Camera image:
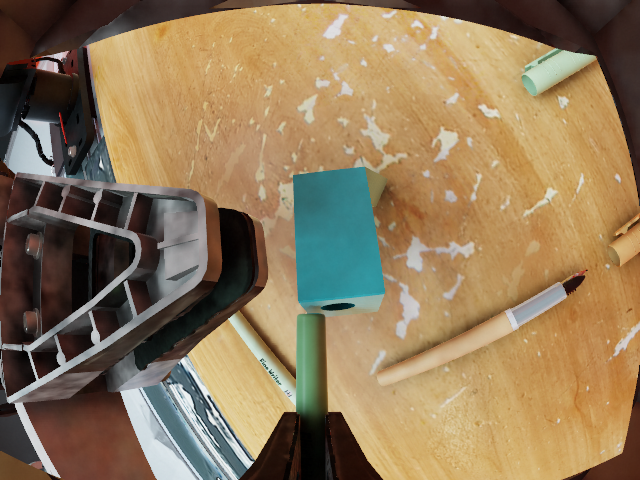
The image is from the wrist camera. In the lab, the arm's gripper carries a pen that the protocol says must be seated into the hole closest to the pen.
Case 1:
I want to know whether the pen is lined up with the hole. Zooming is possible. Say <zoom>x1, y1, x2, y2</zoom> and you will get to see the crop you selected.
<zoom>230, 270, 370, 410</zoom>
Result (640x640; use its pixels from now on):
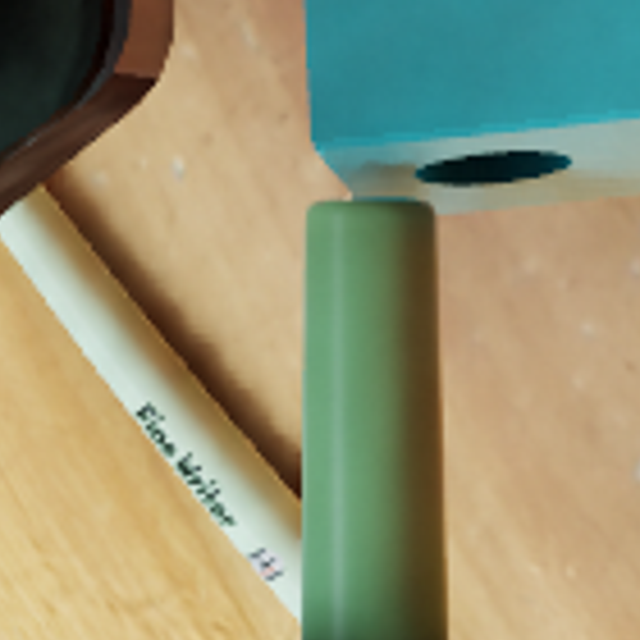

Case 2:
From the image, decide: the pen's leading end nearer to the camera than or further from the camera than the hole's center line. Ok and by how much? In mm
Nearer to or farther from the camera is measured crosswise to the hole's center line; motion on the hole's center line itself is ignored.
2.8 mm nearer

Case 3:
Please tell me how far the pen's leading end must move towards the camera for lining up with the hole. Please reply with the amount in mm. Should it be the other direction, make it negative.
-2.8

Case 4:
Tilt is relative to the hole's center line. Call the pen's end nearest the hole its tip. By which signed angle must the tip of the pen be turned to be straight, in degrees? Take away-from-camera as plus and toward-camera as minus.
+8.8°

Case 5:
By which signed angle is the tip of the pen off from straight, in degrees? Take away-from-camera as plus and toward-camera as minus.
-8.8°

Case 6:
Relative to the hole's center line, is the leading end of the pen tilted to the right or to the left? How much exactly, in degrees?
3.7° right

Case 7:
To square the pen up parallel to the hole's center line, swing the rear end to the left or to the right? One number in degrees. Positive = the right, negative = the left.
3.7
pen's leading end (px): (370, 199)
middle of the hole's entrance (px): (493, 169)
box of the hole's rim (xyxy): [413, 151, 572, 185]
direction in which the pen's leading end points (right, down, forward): [-0.01, -0.96, 0.27]
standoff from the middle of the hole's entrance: 2.1 mm
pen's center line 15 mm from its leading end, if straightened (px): (384, 410)
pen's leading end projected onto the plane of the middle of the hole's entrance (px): (368, 171)
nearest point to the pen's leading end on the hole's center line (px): (495, 197)
